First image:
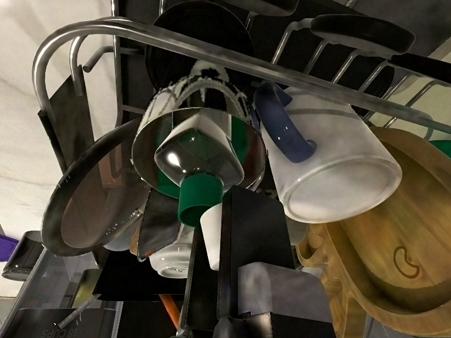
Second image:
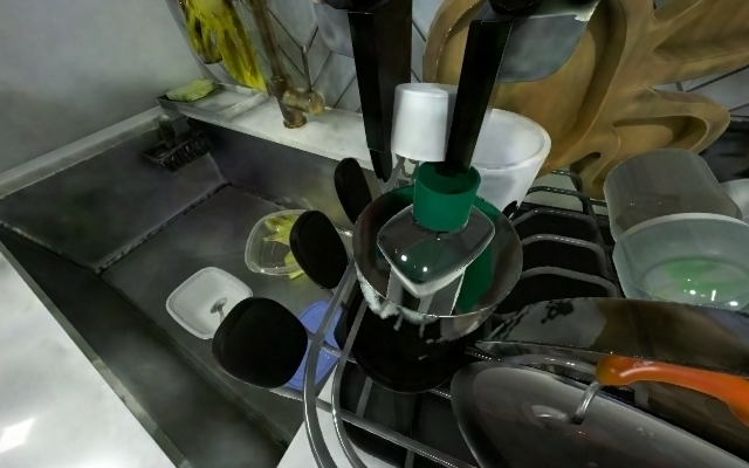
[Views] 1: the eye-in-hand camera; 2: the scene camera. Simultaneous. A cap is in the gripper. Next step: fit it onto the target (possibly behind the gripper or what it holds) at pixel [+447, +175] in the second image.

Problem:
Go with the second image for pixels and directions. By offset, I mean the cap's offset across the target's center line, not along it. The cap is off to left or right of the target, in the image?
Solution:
Left
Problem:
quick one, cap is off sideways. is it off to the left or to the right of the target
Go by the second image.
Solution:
to the left
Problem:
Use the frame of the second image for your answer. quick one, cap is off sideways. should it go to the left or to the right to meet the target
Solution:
to the right
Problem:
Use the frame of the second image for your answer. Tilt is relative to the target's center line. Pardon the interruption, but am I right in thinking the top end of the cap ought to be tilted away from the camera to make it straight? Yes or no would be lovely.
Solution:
No
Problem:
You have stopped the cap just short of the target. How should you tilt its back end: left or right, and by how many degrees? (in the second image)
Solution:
Left, 2.1°
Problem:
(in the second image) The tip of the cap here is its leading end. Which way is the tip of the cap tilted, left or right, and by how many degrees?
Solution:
Left, 2.1 degrees
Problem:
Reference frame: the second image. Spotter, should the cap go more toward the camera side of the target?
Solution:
Yes
